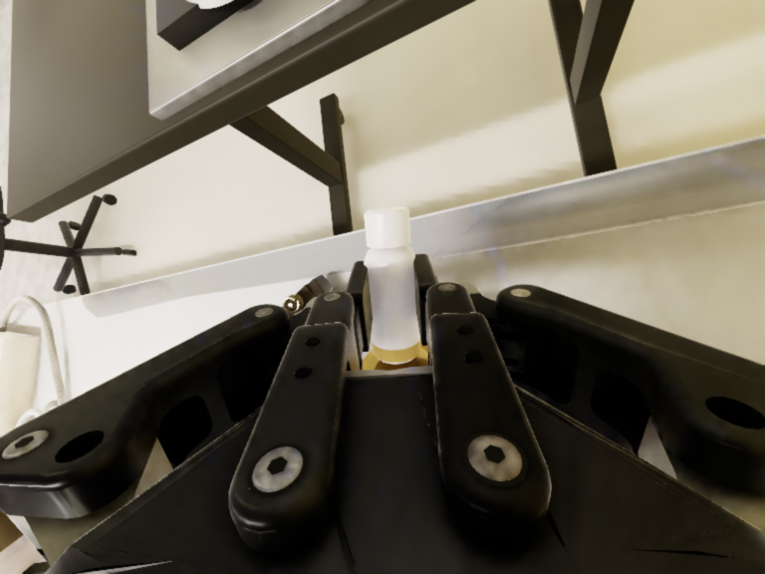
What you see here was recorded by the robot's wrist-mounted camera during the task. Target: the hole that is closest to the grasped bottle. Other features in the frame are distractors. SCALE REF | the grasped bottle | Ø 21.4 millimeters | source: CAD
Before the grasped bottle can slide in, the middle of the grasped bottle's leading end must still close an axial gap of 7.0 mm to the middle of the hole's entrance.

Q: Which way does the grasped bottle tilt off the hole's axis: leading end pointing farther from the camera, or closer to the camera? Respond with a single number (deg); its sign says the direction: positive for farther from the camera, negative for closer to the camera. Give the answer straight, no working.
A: -4
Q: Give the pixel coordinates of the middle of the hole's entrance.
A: (401, 365)
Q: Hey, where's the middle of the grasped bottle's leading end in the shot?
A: (397, 353)
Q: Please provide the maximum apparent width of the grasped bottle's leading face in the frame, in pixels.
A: 46 px
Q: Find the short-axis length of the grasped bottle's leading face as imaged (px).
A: 24 px
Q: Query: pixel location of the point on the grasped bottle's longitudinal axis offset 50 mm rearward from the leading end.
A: (388, 242)
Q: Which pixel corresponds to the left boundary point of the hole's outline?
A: (374, 376)
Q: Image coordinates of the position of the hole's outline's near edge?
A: (409, 384)
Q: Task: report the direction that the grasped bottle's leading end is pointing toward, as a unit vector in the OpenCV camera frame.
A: [0.08, 0.95, 0.31]
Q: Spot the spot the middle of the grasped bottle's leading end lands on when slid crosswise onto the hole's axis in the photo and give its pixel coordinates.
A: (396, 353)
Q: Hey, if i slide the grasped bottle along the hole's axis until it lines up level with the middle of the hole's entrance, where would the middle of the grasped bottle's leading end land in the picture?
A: (401, 365)
